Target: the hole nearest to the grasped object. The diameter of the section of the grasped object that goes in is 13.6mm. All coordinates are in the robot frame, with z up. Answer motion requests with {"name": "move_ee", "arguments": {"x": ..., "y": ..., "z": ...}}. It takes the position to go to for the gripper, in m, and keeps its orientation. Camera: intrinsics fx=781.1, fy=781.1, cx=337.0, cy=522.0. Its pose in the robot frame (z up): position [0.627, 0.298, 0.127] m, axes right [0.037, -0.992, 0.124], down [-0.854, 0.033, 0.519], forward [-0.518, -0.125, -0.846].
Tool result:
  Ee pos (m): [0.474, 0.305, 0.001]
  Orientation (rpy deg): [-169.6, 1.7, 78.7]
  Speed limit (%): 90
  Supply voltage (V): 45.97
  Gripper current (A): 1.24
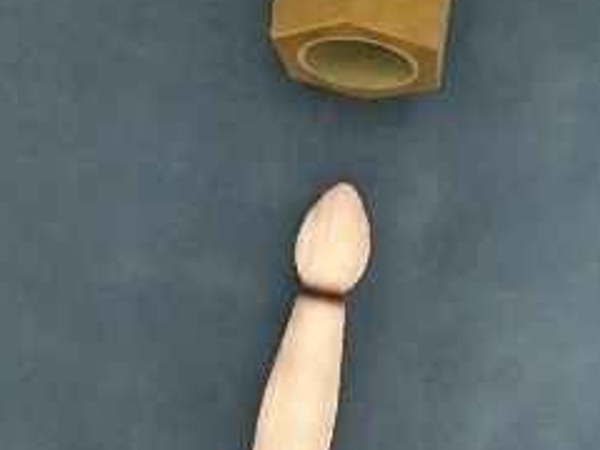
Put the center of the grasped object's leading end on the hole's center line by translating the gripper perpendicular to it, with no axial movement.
{"name": "move_ee", "arguments": {"x": 0.477, "y": 0.306, "z": 0.008}}
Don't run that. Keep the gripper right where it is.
{"name": "move_ee", "arguments": {"x": 0.474, "y": 0.305, "z": 0.001}}
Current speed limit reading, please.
90%
